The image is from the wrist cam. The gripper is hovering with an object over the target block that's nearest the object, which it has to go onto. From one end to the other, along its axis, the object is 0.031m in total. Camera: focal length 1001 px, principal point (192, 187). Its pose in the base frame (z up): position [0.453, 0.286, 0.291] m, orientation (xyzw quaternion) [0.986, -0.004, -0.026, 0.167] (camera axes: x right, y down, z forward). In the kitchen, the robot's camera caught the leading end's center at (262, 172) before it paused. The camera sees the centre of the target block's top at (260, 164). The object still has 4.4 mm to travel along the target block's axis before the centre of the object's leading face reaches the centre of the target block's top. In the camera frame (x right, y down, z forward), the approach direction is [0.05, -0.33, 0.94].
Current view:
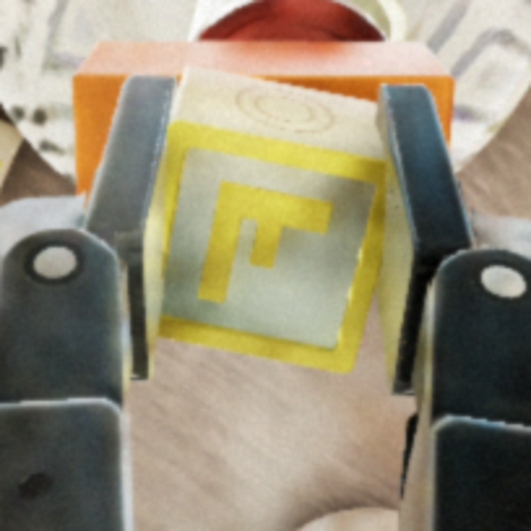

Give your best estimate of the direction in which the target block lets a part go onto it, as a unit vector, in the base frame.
[0.00, 0.00, -1.00]
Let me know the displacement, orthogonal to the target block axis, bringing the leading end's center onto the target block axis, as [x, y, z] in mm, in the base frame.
[-0.3, -0.1, 0.0]
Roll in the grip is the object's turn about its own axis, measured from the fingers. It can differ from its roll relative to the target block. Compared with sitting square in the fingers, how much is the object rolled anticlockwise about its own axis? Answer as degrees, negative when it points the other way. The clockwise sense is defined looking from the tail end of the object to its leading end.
-10
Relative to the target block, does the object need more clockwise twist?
No.
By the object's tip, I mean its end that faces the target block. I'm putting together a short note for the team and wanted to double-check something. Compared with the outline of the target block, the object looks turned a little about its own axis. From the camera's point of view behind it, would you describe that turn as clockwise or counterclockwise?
Clockwise
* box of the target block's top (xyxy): [69, 74, 458, 251]
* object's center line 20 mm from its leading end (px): (262, 220)
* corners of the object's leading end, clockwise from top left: (185, 62), (379, 101), (334, 275), (152, 239)
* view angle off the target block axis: 18°
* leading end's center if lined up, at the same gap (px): (260, 173)
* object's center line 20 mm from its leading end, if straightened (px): (264, 219)
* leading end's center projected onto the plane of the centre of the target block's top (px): (262, 163)
